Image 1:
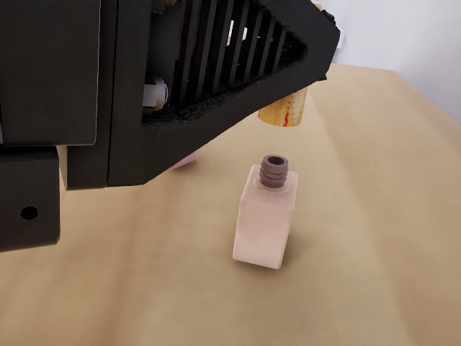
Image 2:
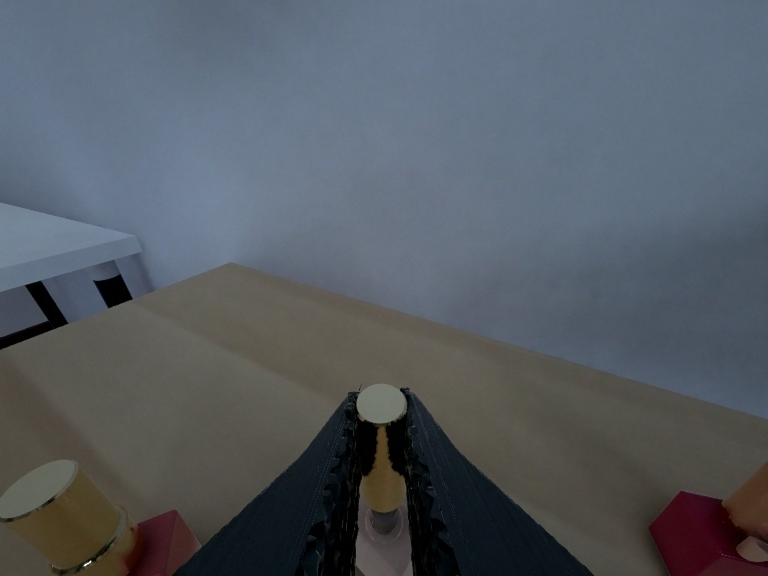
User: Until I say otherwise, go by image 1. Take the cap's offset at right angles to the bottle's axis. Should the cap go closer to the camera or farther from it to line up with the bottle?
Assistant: Farther
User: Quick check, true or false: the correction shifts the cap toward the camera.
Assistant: False
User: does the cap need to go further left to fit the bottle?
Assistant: no
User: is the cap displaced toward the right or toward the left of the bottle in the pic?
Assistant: toward the left
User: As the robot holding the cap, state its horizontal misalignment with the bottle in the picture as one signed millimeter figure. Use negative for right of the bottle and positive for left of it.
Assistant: +1.6 mm
